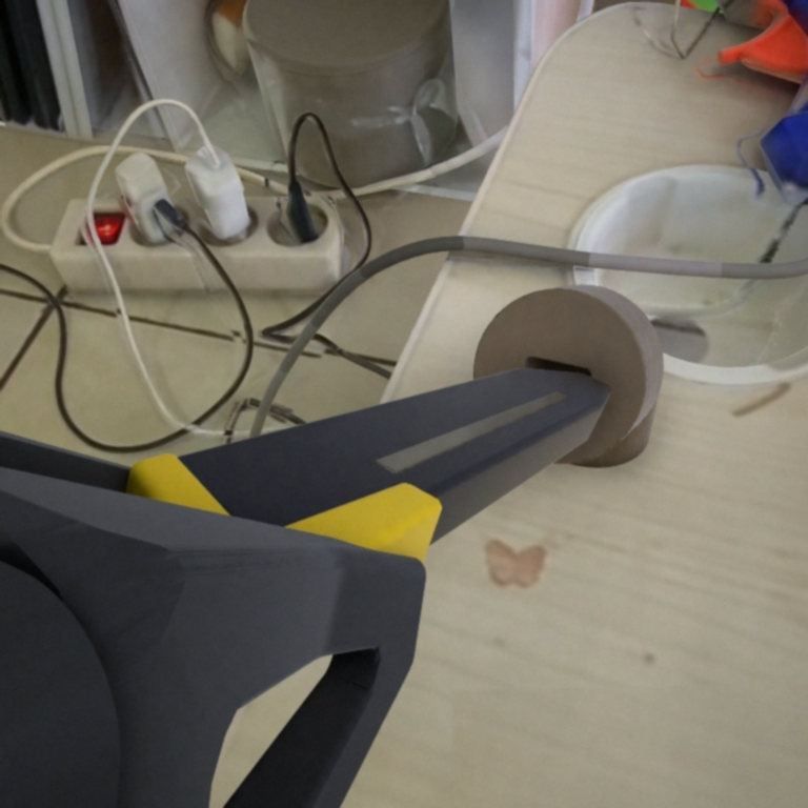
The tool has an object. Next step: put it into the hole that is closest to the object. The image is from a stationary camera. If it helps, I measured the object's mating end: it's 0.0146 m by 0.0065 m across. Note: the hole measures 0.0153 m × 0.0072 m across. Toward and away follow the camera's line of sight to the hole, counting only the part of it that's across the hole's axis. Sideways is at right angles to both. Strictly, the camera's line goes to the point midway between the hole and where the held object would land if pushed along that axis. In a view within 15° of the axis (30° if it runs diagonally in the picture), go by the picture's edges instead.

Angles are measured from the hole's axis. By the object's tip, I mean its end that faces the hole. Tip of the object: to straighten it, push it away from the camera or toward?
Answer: Away

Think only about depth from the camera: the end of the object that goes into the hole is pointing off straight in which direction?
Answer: Toward the camera

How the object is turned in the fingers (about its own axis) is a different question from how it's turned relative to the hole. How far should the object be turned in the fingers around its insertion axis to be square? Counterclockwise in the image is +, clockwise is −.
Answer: 11°

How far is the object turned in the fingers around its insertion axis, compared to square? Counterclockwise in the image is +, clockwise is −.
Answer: -11°

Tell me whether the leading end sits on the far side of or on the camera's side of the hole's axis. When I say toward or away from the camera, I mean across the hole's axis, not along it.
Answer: camera's side

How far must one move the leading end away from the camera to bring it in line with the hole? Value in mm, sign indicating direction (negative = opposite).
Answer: 7.5

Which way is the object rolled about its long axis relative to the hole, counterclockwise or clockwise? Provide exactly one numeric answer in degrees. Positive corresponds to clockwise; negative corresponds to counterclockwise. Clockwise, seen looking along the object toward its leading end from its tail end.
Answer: 10

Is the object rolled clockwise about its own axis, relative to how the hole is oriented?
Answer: yes
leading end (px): (594, 385)
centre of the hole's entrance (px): (556, 377)
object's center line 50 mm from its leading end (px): (502, 426)
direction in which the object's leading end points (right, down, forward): [0.49, -0.16, 0.86]
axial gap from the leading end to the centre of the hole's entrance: 2.1 mm
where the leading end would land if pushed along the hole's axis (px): (596, 383)
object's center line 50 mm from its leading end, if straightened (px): (528, 424)
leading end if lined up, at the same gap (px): (553, 378)
